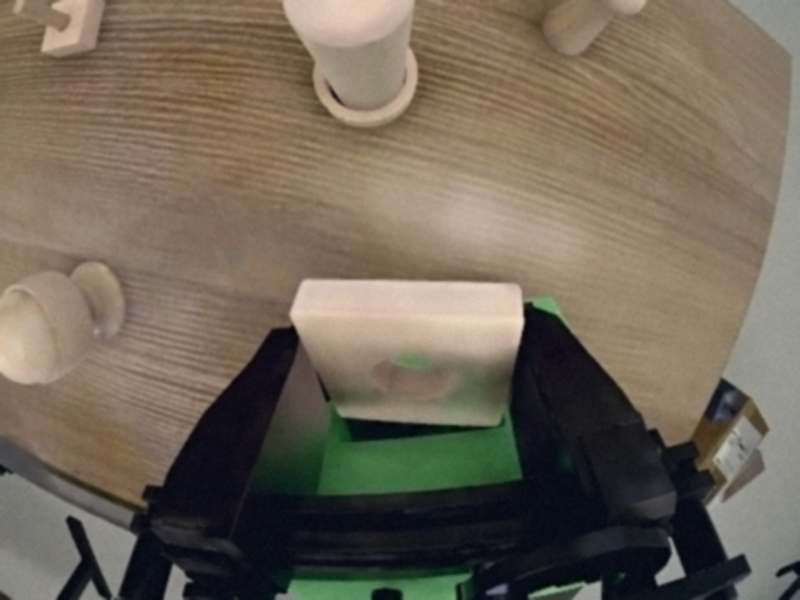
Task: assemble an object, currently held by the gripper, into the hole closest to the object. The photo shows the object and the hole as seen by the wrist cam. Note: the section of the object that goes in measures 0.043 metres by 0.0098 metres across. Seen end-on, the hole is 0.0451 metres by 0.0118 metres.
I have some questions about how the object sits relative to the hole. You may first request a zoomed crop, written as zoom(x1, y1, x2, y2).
zoom(250, 210, 560, 520)
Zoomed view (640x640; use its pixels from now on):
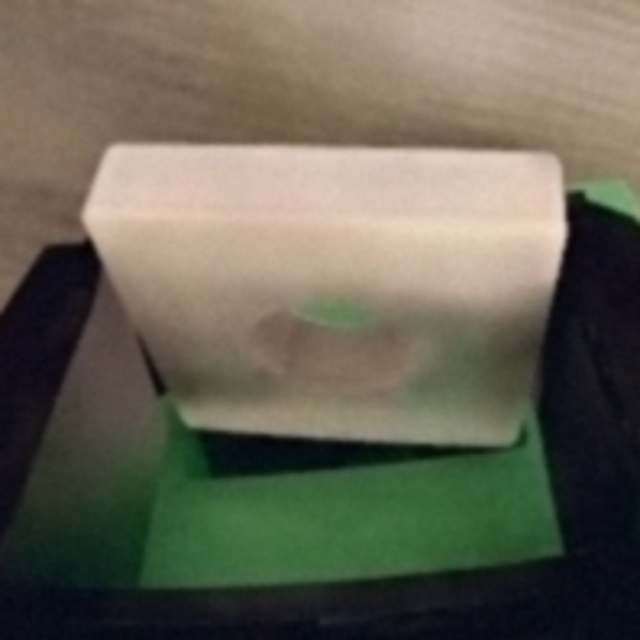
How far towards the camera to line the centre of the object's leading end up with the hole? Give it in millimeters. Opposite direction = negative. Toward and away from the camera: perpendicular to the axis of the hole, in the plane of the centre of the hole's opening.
0
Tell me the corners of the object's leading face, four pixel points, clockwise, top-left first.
(197, 366), (516, 382), (516, 450), (183, 430)
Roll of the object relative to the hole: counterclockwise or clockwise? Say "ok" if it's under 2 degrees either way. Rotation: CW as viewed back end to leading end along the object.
Clockwise
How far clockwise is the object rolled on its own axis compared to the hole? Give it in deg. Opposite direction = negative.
10
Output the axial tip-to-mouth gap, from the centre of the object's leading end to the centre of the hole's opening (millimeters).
4
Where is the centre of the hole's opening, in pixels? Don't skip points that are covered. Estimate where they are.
(353, 433)
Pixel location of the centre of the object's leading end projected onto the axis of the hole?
(350, 411)
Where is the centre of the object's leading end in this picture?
(350, 409)
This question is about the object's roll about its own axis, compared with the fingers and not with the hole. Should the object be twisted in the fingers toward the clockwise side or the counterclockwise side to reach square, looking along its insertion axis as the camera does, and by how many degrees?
the counterclockwise side, 10 degrees
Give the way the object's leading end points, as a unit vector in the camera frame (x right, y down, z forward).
[0.11, 0.66, 0.74]
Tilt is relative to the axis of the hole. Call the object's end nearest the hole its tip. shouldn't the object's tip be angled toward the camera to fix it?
yes
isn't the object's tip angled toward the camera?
no
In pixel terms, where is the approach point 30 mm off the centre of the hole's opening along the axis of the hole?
(331, 255)
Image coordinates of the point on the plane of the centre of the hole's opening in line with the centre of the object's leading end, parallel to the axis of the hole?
(353, 431)
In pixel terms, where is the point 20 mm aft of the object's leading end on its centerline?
(337, 328)
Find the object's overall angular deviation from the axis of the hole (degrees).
16
